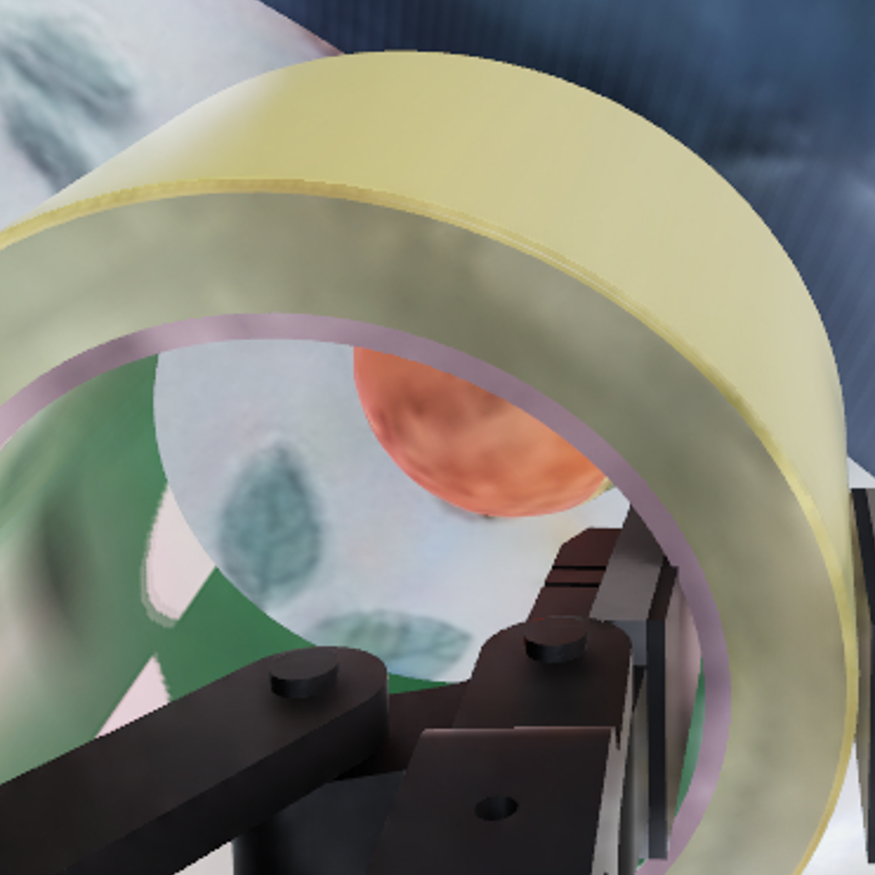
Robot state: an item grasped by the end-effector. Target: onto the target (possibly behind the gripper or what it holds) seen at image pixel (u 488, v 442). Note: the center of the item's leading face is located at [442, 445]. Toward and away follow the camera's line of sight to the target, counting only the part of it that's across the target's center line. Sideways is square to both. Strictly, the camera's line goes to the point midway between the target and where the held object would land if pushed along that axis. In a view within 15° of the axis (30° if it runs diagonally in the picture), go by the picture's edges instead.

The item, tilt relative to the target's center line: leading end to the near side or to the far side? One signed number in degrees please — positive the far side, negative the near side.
5
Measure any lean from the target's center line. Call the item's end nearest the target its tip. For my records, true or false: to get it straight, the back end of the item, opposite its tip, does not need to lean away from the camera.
False
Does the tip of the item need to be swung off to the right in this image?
No.
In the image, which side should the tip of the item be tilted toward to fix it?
Left
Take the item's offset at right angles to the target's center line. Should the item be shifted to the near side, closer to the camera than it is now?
No
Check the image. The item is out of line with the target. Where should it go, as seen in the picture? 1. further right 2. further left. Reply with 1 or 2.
1
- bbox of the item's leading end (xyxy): [39, 49, 845, 768]
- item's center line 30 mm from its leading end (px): [374, 582]
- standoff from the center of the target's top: 6.5 mm
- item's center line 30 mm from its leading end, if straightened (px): [376, 602]
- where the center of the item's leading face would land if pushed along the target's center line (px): [454, 417]
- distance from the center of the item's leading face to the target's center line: 5.7 mm
